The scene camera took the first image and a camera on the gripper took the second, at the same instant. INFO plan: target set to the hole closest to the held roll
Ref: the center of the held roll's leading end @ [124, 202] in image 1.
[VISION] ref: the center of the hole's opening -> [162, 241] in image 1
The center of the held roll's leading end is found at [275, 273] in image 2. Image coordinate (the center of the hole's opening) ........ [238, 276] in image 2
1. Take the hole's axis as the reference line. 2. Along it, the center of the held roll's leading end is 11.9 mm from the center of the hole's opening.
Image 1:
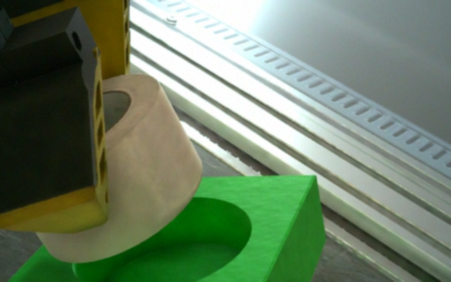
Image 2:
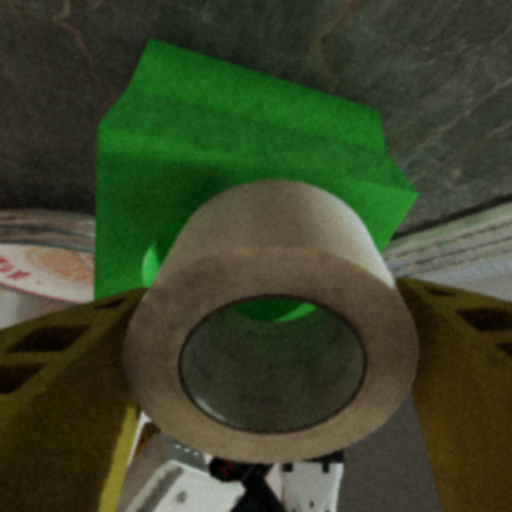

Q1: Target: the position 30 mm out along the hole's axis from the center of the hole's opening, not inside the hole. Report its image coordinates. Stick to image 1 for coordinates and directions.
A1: [143, 168]
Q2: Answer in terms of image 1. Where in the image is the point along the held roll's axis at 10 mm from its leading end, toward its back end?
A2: [111, 181]
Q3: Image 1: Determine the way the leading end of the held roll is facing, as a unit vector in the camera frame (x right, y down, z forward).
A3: [0.40, 0.80, 0.45]
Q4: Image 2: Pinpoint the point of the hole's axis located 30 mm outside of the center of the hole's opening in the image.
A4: [239, 354]
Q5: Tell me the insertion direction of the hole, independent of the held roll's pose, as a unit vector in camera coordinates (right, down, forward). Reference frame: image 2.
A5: [-0.15, -0.56, 0.82]
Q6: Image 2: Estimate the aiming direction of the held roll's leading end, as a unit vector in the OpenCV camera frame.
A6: [-0.04, -0.36, 0.93]
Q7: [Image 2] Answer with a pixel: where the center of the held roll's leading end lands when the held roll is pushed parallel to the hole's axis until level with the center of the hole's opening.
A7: [271, 247]
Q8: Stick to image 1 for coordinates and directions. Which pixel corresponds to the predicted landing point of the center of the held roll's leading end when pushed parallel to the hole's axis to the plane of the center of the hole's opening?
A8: [131, 229]
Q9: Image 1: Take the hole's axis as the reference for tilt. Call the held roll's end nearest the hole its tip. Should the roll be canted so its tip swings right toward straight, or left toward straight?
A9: Left
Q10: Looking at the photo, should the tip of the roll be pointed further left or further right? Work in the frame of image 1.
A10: It should be pointed further left.
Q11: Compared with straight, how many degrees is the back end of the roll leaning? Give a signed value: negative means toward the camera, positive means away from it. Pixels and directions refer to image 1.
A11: -3°
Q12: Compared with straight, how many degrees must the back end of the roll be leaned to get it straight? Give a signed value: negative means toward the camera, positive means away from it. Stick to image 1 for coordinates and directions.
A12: +3°
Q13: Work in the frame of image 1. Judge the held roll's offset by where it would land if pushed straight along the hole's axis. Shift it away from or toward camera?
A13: Toward
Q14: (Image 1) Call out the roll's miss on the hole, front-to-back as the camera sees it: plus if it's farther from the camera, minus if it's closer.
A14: +15.7 mm
